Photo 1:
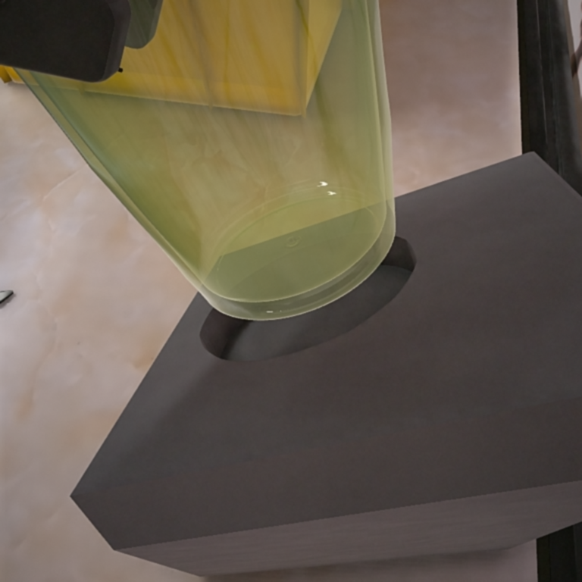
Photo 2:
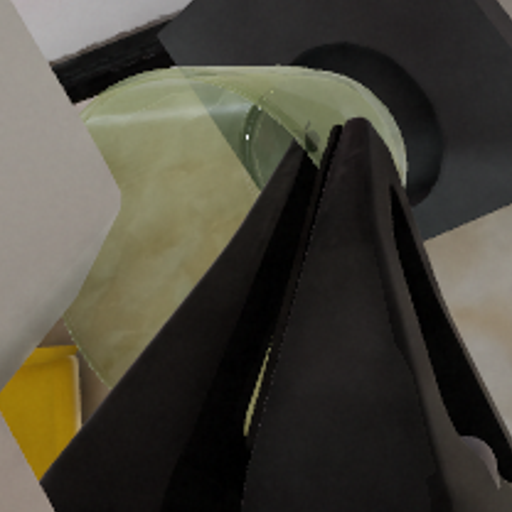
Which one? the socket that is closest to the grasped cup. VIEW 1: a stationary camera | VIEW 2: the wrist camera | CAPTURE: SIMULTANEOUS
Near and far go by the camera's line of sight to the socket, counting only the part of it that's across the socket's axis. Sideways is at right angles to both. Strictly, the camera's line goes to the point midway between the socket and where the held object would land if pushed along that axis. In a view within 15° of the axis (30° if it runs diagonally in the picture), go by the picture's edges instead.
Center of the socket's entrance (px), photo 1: (304, 288)
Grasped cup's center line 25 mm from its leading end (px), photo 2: (294, 175)
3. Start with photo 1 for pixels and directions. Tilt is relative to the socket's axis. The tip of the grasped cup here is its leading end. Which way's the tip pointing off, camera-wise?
Away from the camera.
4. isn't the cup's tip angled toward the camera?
no
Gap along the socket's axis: 8.1 mm
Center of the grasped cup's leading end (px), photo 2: (321, 155)
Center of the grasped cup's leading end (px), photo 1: (295, 250)
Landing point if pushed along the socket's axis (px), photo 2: (331, 146)
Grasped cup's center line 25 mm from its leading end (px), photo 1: (266, 181)
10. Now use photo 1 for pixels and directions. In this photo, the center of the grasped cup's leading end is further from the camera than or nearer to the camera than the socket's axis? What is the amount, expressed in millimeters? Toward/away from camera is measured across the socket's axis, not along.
10.9 mm further
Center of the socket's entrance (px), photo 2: (351, 131)
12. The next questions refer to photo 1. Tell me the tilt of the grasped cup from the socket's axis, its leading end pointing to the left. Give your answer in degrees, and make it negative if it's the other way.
1
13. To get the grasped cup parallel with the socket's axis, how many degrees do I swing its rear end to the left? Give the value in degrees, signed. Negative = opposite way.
1
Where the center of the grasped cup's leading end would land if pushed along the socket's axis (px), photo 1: (305, 272)
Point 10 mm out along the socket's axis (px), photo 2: (338, 142)
